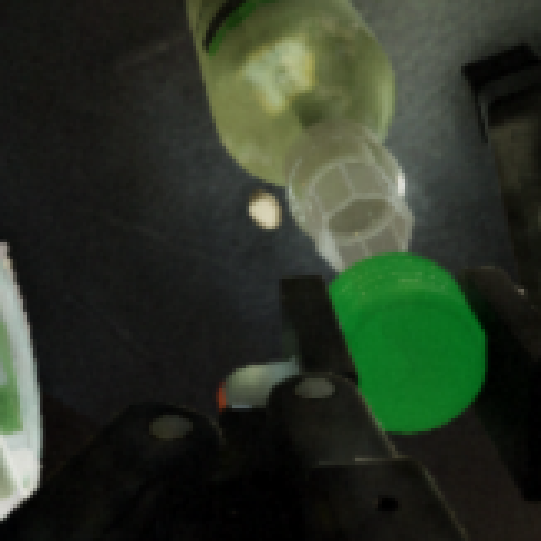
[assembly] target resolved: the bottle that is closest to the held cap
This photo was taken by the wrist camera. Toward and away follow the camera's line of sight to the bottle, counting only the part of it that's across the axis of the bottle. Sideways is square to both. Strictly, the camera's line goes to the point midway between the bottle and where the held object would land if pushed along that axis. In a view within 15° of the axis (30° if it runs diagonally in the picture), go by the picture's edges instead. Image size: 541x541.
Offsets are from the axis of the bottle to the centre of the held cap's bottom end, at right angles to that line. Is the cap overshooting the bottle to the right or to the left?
left
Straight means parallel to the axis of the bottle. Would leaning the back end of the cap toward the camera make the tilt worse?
Yes
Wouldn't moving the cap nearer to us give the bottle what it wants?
No
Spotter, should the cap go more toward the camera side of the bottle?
No
